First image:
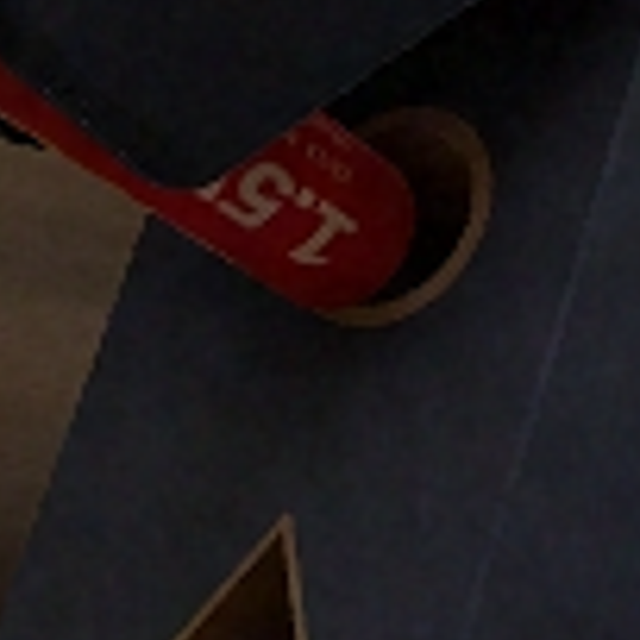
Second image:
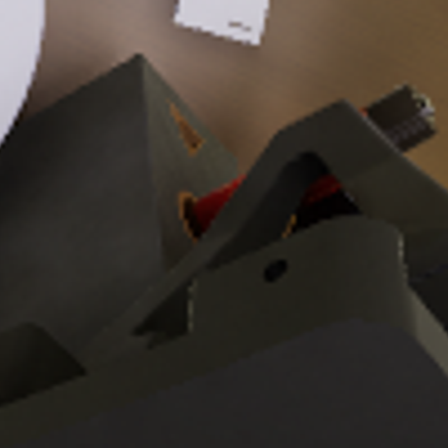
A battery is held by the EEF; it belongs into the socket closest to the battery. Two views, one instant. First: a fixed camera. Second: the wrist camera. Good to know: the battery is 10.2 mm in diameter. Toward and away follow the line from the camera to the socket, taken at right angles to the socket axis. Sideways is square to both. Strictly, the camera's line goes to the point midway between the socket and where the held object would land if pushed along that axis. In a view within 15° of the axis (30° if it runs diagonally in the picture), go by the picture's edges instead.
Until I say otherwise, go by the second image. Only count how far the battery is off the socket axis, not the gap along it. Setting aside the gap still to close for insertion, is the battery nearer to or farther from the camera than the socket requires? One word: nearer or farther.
farther
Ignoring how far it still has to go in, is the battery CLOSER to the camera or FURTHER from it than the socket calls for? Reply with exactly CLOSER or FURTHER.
FURTHER
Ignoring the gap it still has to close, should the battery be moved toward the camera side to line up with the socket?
Yes
